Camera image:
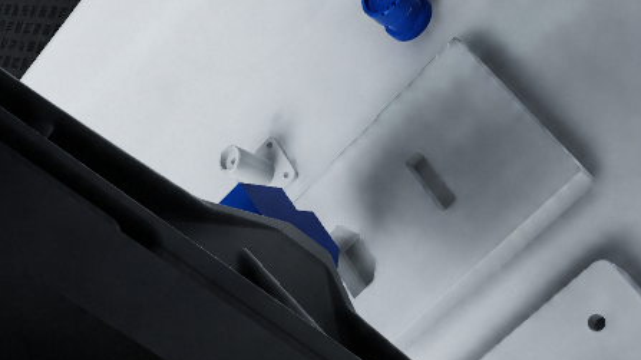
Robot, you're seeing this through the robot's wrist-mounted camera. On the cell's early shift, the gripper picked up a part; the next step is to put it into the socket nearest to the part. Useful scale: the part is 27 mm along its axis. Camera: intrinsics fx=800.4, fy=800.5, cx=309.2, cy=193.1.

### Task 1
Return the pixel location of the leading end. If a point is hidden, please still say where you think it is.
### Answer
[313, 241]

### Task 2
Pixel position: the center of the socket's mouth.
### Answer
[350, 256]

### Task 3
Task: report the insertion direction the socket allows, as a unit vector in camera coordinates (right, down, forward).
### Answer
[0.61, 0.27, 0.74]

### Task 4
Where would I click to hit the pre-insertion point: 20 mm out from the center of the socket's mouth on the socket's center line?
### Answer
[299, 237]

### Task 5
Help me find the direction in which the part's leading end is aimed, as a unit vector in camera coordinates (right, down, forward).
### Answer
[0.51, 0.06, 0.86]

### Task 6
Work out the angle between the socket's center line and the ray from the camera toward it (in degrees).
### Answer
38°

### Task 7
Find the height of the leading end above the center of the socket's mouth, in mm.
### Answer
14.6 mm

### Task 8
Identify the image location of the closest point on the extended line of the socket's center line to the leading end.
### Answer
[313, 242]

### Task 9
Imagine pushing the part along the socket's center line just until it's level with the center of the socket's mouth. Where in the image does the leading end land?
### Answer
[350, 255]

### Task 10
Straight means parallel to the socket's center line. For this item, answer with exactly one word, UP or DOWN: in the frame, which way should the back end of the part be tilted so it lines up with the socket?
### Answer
UP

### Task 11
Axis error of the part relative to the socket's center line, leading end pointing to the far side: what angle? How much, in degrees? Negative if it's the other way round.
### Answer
12

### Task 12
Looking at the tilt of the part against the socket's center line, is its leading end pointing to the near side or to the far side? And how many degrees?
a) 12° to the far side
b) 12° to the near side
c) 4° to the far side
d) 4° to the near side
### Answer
a
